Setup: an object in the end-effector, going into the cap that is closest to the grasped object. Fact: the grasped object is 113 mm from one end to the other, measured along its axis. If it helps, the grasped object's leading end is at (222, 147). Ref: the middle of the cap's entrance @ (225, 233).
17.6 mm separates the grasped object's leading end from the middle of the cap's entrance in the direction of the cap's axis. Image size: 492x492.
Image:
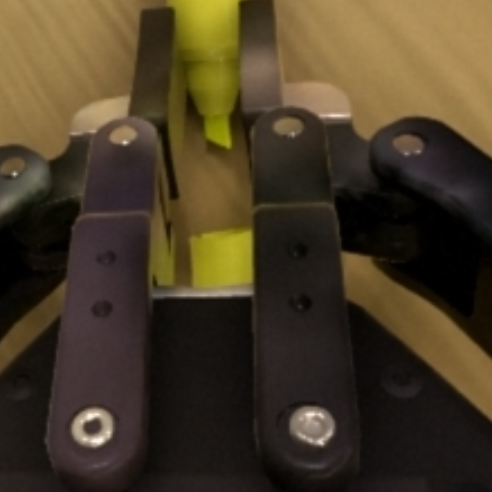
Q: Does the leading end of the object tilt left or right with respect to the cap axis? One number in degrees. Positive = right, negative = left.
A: -5

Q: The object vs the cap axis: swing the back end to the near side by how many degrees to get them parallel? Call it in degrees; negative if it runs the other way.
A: -12

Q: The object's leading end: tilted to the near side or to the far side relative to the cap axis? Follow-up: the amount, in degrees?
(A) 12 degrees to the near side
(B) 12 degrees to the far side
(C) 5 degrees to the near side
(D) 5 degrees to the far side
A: B

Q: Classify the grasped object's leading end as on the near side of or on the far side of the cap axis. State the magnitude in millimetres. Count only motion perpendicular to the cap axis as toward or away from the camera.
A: Can't tell exactly from this view: probably between 11 mm to the near side and 16 mm to the far side. I'd look again from closer, or from another side.
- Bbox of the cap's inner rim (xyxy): [193, 228, 256, 238]
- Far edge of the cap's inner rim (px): (225, 231)
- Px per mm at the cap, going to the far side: 0.4
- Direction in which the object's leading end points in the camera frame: [0.09, 0.99, 0.11]
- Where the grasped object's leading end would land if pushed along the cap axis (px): (236, 229)
